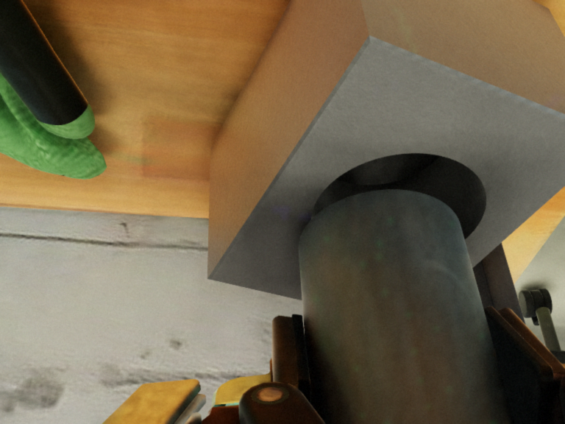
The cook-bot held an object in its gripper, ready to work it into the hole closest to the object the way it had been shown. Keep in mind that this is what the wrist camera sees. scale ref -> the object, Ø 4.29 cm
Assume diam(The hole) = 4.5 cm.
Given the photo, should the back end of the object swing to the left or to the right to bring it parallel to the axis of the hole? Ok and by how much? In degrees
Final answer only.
1 degree right

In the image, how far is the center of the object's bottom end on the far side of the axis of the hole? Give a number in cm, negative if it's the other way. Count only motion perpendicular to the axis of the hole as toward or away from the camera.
0.69

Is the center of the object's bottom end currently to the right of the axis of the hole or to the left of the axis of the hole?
Left

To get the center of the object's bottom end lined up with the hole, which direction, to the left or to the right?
Right

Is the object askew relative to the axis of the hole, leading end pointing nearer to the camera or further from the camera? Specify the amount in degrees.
1 degree nearer

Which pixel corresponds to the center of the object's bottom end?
(379, 242)

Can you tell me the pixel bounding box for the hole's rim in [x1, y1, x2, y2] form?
[311, 153, 485, 268]

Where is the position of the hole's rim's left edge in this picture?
(312, 232)

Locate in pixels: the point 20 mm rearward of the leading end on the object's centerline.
(390, 307)

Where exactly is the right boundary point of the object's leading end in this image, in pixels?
(460, 227)

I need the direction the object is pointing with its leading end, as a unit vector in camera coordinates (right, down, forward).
[-0.04, -0.77, 0.64]

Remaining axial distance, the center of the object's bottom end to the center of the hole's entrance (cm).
0.19 cm

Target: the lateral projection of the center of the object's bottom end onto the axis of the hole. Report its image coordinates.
(399, 221)

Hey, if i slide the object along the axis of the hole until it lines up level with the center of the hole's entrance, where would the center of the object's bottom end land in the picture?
(377, 237)

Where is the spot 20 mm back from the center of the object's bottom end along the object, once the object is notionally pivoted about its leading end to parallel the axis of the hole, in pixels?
(390, 306)
